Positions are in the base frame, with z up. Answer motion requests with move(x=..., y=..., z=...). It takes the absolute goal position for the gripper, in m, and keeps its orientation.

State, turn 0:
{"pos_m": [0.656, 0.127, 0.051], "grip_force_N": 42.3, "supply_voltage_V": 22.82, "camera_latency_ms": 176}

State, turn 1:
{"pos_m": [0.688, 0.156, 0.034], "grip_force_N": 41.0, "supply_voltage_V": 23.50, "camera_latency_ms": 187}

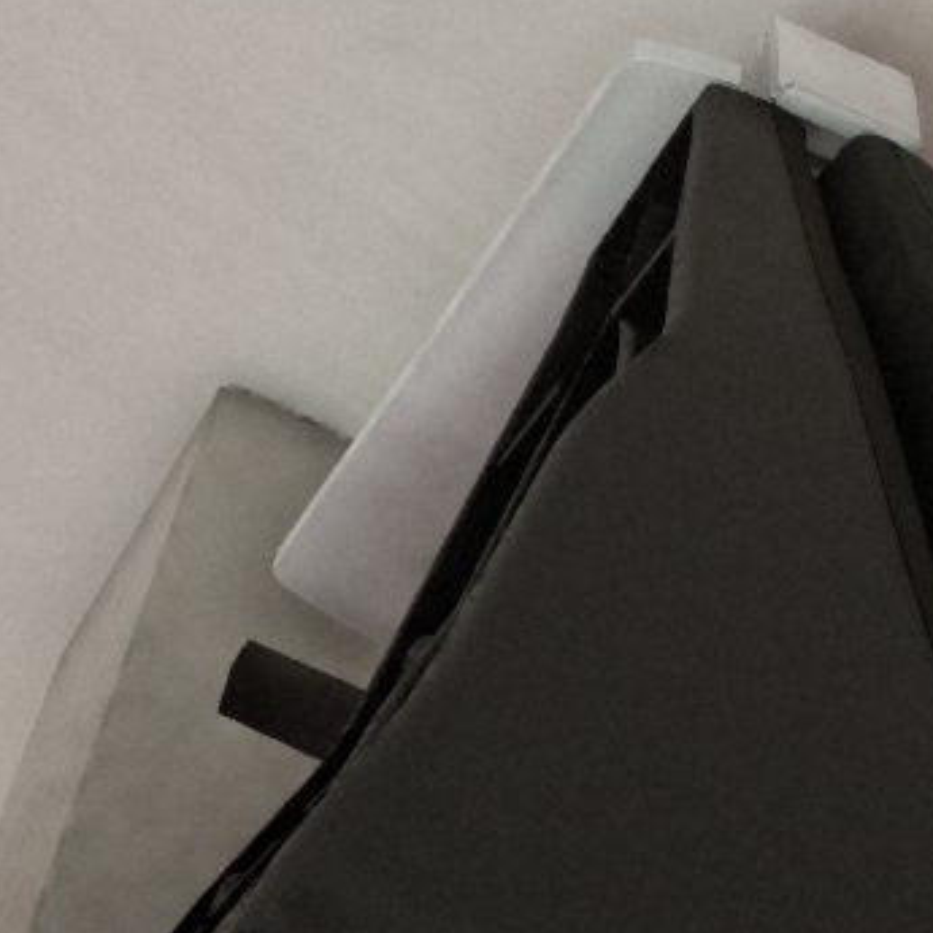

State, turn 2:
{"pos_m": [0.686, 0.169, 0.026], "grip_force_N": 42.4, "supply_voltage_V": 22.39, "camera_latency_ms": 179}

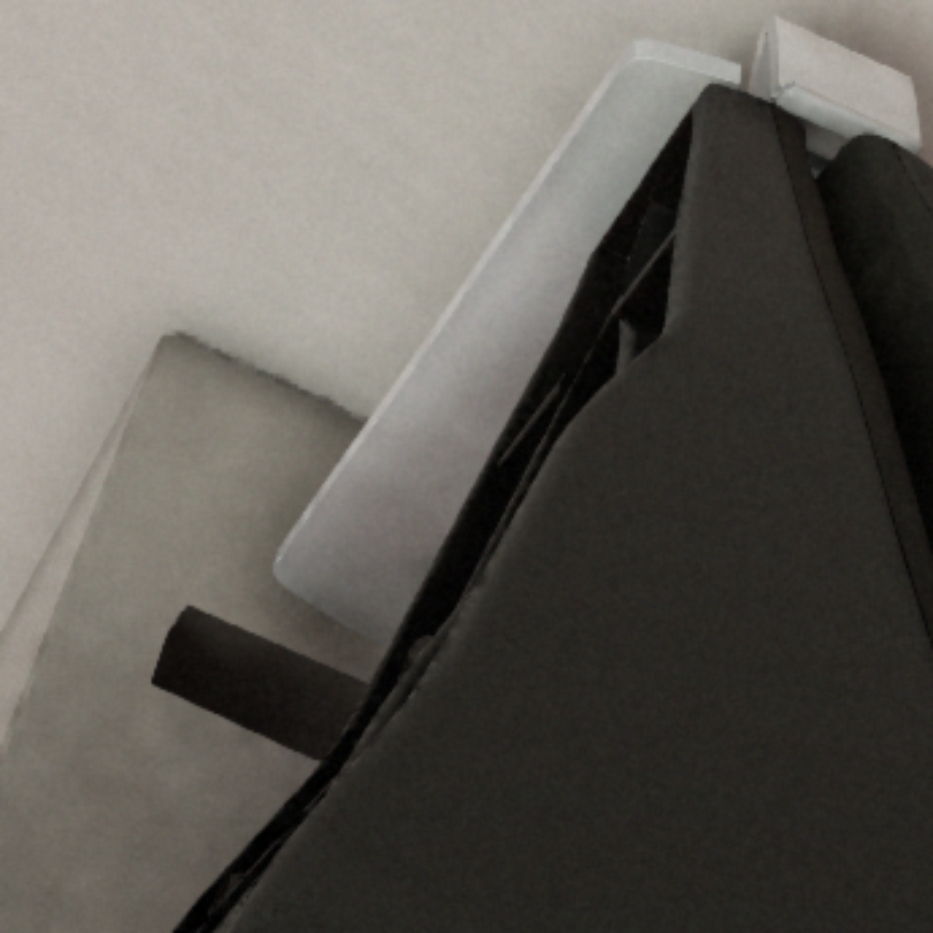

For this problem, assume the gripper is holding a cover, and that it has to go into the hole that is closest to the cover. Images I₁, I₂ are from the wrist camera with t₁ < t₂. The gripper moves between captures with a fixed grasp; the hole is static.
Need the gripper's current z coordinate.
0.026
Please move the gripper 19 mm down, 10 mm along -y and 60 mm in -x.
move(x=0.626, y=0.159, z=0.007)
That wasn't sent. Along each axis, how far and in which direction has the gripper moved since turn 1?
[-0.002, 0.013, -0.008]
